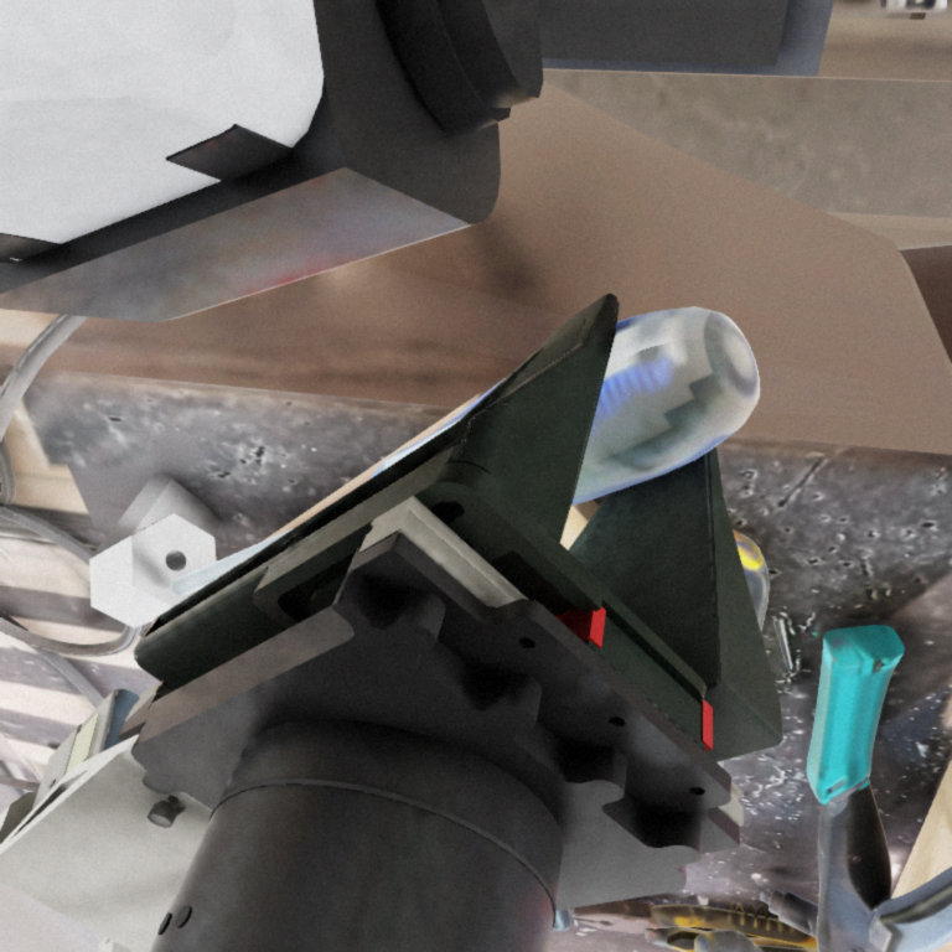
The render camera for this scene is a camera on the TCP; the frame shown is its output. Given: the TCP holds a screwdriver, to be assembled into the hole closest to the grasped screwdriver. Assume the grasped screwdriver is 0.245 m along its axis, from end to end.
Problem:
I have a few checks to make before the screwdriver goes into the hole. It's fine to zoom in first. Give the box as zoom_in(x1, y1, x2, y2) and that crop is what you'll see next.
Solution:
zoom_in(110, 530, 260, 680)
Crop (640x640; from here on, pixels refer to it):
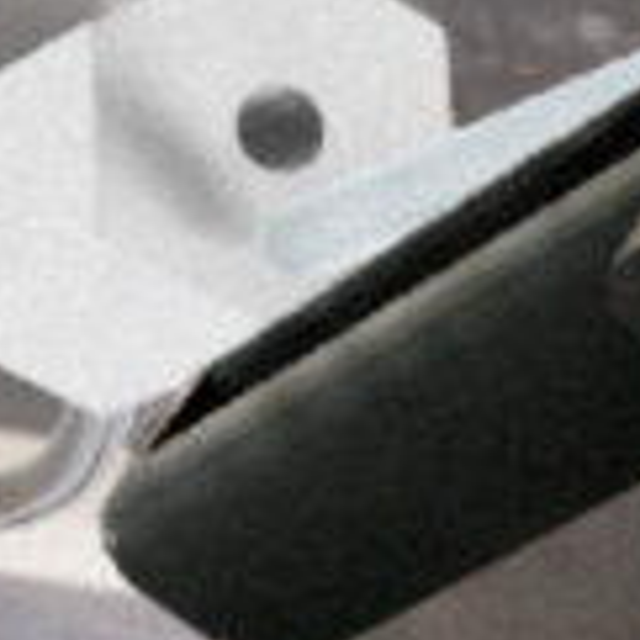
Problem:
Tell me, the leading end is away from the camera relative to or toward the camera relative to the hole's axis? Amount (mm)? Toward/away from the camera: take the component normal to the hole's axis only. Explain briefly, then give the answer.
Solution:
Leading end at (293, 243), hole at (280, 128)
Gap along the axis ≈ 6.2 mm
Pushed straight in, it lands at (264, 255)
Its miss has a component of 68.9 px toward the camera
Scale that way ≈ 10.16 px/mm
Offset = 68.9 / 10.16 = 6.8 mm
Answer: toward, 6.8 mm
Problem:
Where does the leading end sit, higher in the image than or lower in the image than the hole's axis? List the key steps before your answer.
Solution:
Leading end at (293, 243), hole at (280, 128)
Gap along the axis ≈ 6.2 mm
Pushed straight in, it lands at (264, 255)
Its miss has a component of 108.8 px down in the image
Scale that way ≈ 10.62 px/mm
Offset = 108.8 / 10.62 = 10.2 mm
Answer: lower
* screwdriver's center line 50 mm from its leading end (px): (560, 130)
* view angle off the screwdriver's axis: 27 degrees
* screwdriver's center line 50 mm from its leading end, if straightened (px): (556, 130)
